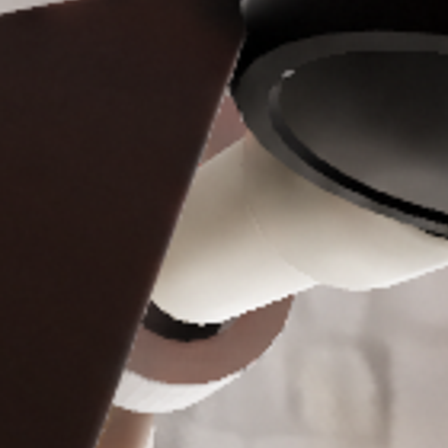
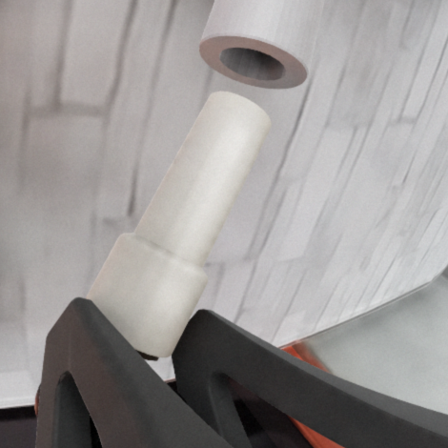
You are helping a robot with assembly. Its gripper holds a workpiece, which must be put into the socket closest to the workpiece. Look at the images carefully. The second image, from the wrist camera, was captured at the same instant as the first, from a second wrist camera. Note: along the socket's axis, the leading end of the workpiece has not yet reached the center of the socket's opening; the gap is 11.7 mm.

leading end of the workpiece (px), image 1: [198, 253]
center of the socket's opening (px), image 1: [187, 272]
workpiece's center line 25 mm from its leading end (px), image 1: [290, 205]
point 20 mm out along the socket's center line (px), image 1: [213, 237]
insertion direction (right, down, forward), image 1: [-0.25, 0.33, 0.91]
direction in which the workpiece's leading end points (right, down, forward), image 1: [-0.45, 0.30, 0.84]
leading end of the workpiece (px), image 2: [241, 110]
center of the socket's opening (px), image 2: [252, 64]
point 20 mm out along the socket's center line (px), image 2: [230, 143]
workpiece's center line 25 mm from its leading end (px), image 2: [190, 206]
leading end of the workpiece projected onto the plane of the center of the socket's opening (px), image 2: [253, 65]
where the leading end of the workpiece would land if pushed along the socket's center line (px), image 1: [184, 272]
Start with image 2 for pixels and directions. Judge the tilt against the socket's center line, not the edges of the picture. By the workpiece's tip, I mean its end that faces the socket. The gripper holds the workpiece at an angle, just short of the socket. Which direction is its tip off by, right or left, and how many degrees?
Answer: Right, 11 degrees
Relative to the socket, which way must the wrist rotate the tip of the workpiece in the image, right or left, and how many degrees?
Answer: Left, 11 degrees
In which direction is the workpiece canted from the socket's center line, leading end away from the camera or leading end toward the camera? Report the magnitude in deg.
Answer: away, 5°
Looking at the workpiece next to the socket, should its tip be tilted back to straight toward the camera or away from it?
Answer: Its tip should be tilted back toward the camera.
